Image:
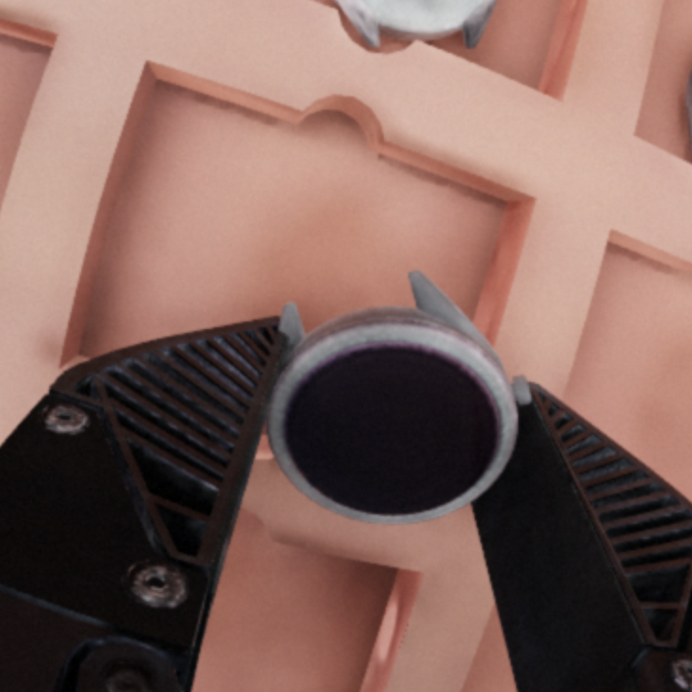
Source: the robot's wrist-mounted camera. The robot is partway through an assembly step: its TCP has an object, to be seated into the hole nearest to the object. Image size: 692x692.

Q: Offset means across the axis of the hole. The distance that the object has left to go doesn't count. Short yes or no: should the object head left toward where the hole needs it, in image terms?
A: Yes

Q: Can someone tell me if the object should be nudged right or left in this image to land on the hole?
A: It should be nudged left.

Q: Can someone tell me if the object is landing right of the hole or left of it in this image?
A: It's landing right of it.

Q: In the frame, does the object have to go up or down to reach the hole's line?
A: It has to go up in the frame.

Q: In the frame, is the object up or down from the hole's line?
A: It's down from the line in the frame.

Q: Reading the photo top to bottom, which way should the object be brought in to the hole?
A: Toward the top

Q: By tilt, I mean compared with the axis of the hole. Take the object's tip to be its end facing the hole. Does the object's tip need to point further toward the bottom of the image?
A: Yes

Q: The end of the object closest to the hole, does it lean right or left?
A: It leans right.

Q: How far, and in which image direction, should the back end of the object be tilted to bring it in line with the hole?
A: 12.0° to the right
